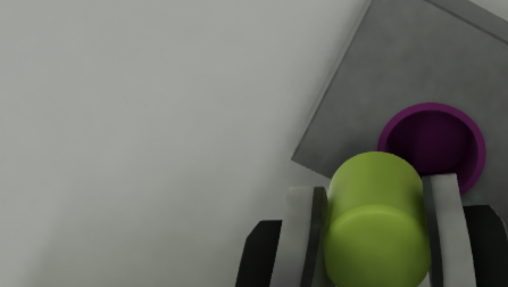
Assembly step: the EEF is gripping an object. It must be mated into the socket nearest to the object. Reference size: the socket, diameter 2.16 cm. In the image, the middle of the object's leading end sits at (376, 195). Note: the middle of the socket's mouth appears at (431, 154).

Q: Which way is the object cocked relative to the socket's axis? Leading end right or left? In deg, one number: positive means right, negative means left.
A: 0

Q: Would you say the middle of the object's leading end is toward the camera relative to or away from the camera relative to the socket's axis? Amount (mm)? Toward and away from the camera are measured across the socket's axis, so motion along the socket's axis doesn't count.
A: Away, 0.8 mm

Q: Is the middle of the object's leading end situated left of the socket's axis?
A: Yes

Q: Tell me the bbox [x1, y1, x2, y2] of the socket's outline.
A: [384, 110, 478, 196]

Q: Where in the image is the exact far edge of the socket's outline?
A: (431, 197)

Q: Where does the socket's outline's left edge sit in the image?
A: (384, 155)

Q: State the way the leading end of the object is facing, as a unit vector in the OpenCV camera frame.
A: [0.01, -0.38, 0.92]

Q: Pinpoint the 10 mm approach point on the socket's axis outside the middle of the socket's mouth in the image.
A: (433, 171)

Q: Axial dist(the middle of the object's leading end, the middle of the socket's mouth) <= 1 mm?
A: No

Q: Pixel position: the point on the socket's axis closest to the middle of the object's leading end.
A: (435, 191)

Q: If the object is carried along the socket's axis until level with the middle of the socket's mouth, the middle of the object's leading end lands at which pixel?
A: (379, 158)
